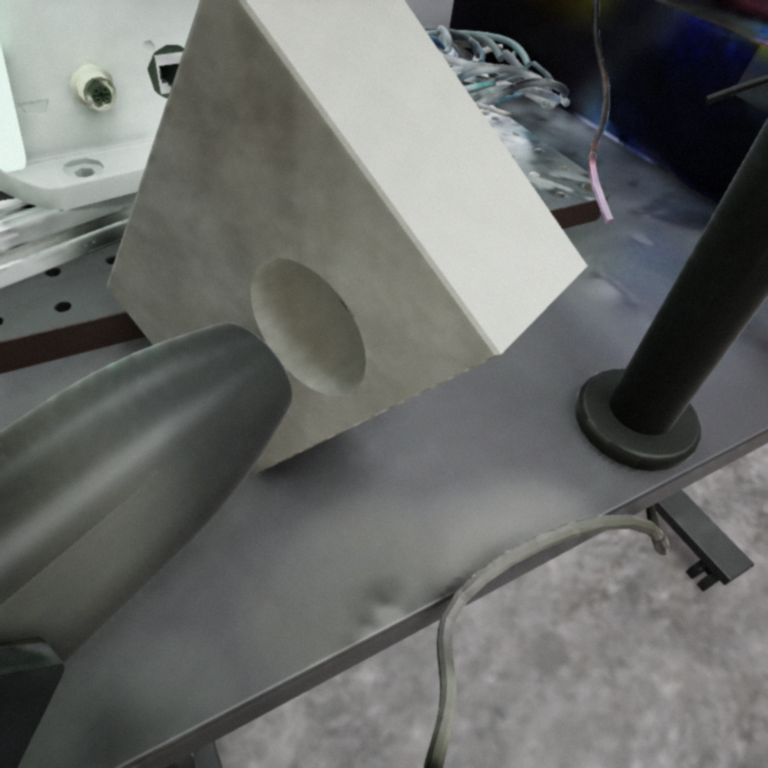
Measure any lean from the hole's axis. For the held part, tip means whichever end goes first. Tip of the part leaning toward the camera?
Yes
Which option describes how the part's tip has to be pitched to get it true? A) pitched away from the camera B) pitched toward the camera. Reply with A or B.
A
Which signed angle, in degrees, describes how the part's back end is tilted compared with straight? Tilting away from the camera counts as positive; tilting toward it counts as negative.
+2°
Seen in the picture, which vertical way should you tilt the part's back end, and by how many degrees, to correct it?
Up, 4°
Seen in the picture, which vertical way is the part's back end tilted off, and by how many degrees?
Down, 4°
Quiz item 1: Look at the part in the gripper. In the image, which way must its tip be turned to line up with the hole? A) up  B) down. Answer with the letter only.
B
